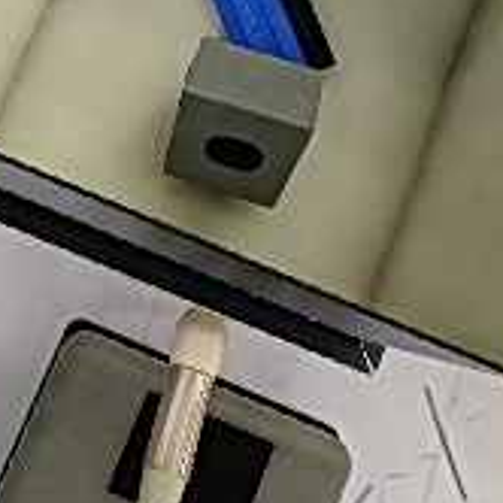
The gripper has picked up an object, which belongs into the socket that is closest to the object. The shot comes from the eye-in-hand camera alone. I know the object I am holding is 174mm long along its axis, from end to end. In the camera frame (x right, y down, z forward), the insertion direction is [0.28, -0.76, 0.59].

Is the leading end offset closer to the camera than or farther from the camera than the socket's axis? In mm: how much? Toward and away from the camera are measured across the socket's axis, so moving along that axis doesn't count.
2.6 mm farther
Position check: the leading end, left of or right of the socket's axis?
right
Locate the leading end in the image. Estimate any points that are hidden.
[206, 314]
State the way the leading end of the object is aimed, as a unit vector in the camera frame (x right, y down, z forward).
[0.28, -0.74, 0.61]
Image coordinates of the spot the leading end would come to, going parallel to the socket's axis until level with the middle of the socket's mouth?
[245, 162]
